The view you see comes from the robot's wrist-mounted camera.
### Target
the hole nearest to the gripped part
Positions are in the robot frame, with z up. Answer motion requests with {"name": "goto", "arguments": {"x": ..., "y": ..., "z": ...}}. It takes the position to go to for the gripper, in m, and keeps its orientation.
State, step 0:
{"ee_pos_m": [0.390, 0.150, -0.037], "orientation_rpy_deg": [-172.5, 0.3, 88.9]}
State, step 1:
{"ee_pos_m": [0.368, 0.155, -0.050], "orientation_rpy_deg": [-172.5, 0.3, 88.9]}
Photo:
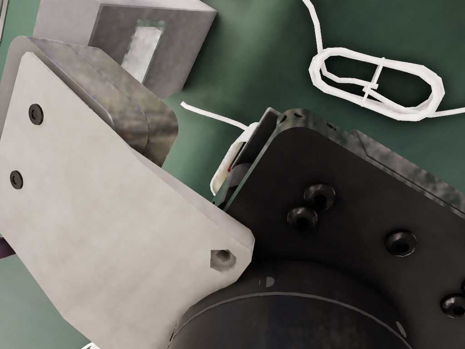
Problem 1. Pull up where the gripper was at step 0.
[0.390, 0.150, -0.037]

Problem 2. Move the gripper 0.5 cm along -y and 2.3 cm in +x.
{"name": "goto", "arguments": {"x": 0.391, "y": 0.150, "z": -0.050}}
